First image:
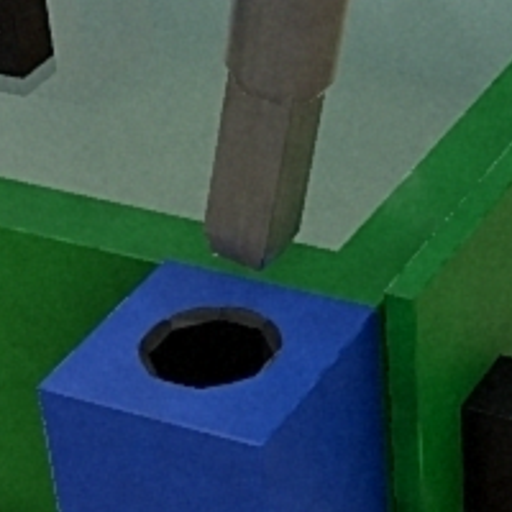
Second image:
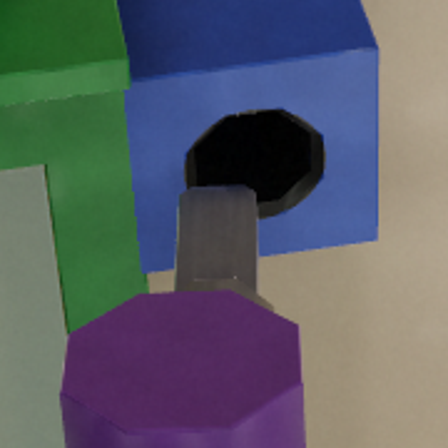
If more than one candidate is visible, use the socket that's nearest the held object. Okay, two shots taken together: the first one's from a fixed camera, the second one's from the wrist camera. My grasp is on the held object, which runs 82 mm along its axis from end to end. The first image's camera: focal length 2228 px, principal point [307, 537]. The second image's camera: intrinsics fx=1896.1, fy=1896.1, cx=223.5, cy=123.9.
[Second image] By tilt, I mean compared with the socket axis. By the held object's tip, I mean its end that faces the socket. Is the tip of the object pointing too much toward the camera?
No

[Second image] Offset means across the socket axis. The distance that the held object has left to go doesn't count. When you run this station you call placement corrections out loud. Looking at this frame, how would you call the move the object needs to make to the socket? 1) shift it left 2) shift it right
2

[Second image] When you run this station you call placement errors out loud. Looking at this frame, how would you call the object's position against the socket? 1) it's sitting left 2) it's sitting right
1

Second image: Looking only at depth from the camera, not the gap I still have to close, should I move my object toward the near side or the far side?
Toward the far side.

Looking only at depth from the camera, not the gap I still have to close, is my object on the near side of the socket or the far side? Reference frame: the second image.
It's on the near side.

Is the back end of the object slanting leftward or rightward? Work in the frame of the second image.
It slants leftward.

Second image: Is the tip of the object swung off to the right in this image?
Yes.
